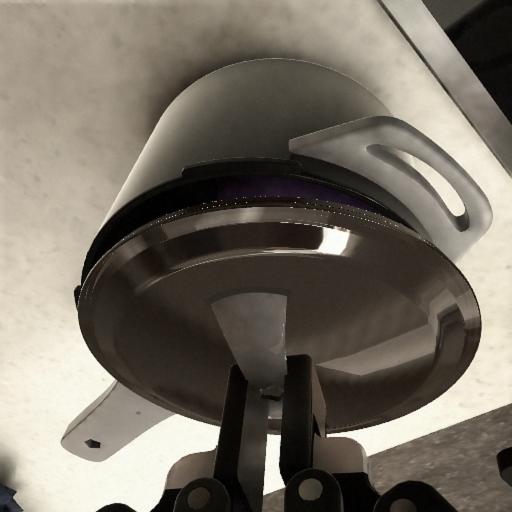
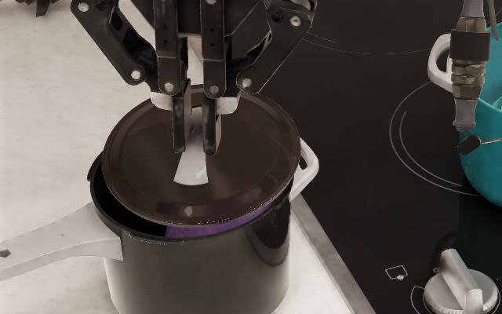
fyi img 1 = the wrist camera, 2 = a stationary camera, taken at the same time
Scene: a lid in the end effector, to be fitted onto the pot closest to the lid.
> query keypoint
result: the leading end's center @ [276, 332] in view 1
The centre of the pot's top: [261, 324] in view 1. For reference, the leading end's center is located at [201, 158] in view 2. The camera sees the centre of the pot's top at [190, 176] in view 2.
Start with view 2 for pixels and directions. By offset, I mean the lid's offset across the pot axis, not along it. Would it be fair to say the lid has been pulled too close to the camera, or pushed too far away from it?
pushed
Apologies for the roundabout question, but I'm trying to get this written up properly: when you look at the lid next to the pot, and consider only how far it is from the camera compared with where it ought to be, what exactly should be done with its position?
Move it closer to the camera
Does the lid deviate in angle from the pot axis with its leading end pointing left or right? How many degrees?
right, 2 degrees
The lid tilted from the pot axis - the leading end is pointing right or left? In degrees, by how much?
right, 2 degrees
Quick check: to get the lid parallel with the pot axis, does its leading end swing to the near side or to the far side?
near side
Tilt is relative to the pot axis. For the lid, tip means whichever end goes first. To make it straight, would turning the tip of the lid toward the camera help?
Yes
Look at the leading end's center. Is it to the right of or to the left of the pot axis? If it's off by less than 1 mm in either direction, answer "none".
right
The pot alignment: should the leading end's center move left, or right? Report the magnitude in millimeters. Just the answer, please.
left, 7.6 mm
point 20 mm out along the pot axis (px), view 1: [255, 376]
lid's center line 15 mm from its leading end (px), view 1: [274, 377]
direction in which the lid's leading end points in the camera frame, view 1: [0.06, -0.74, 0.67]
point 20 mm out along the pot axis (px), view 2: [187, 147]
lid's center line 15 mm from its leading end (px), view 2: [199, 138]
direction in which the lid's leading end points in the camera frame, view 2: [0.08, 0.72, 0.69]
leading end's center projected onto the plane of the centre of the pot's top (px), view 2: [203, 170]
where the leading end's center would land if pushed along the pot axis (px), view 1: [278, 310]
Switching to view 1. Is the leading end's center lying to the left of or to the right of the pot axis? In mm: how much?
right, 4.6 mm
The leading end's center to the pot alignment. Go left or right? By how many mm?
left, 4.6 mm
